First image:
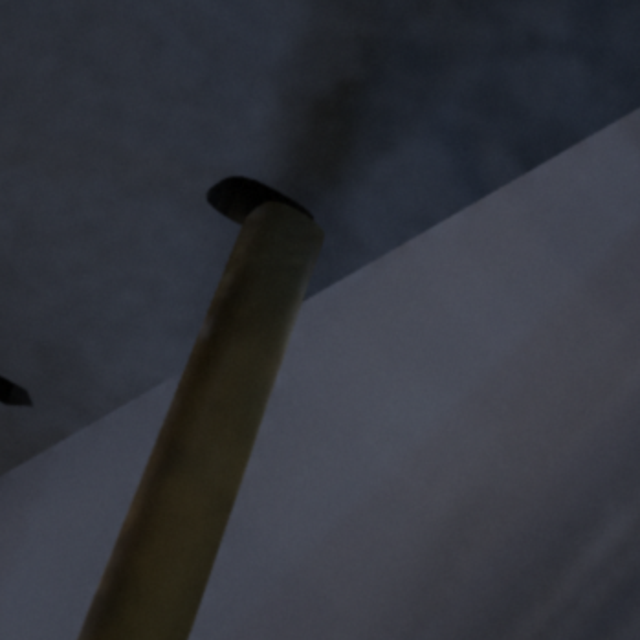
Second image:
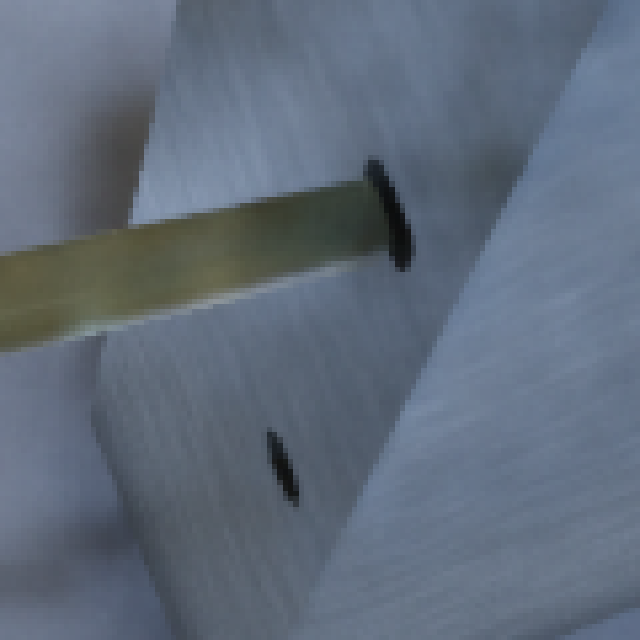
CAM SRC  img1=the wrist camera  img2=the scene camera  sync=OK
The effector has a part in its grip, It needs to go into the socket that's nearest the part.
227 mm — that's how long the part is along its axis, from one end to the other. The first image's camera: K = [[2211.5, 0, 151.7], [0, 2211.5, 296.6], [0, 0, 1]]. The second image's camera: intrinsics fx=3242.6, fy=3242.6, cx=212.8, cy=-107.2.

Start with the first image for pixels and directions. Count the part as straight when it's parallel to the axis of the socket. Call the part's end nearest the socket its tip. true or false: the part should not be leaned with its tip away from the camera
true

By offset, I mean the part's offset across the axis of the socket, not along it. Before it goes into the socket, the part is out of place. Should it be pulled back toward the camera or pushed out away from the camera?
Pushed out

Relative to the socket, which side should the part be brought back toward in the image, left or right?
Left

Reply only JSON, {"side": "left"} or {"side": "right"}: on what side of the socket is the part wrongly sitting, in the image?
{"side": "right"}
